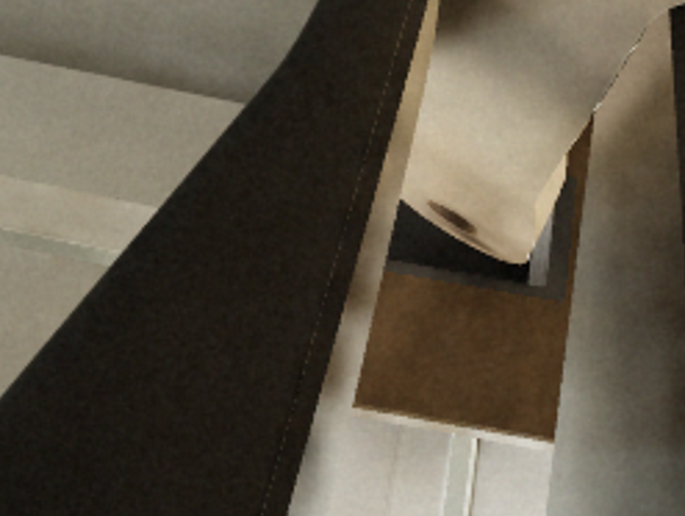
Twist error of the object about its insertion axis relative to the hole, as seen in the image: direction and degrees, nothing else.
clockwise 21°
